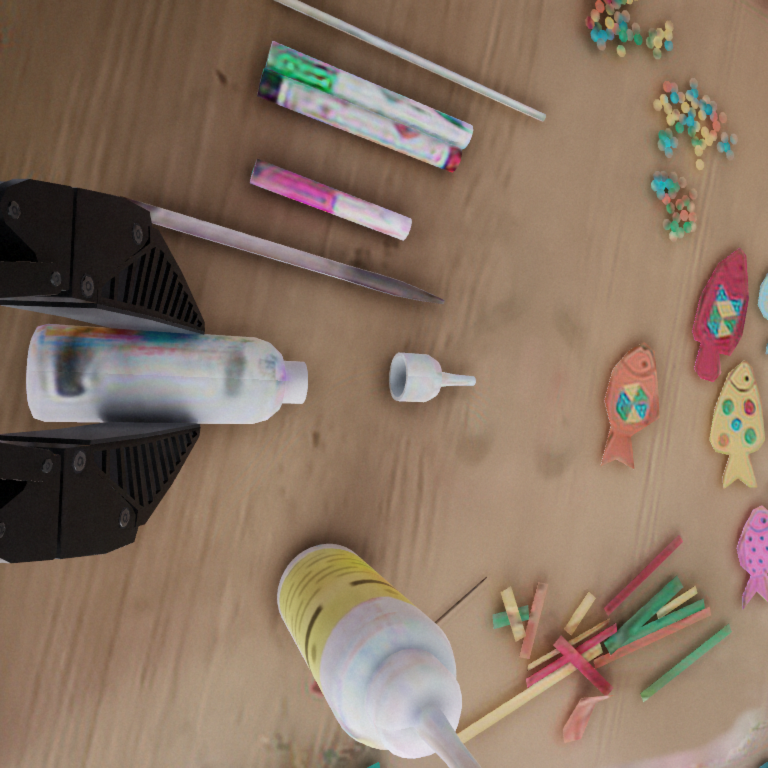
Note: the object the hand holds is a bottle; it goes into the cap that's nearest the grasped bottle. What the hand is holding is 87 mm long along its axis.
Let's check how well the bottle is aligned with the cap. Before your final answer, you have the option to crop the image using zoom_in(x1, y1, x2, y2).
zoom_in(80, 220, 440, 580)
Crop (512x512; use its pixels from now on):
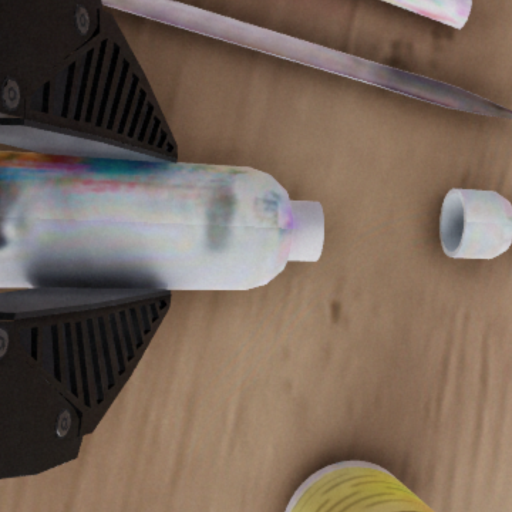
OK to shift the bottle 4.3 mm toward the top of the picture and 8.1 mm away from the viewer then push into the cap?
Yes. It's already straight, so go ahead.
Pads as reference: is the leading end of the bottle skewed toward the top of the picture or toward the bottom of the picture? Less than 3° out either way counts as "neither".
neither
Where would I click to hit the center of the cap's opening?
(452, 222)
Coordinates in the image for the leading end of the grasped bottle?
(316, 231)
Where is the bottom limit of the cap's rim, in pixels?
(450, 252)
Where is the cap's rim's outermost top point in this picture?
(454, 193)
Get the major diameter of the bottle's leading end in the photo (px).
60 px
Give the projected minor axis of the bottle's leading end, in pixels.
15 px
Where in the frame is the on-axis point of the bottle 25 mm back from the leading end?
(218, 227)
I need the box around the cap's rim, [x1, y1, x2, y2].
[441, 193, 464, 252]
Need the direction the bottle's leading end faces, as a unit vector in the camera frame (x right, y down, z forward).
[0.92, 0.04, 0.38]
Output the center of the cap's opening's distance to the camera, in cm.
24.4 cm
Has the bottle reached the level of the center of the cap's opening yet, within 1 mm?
No
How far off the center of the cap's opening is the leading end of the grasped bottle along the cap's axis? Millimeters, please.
41.4 mm
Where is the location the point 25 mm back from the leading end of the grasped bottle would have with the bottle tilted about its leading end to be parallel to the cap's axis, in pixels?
(217, 226)
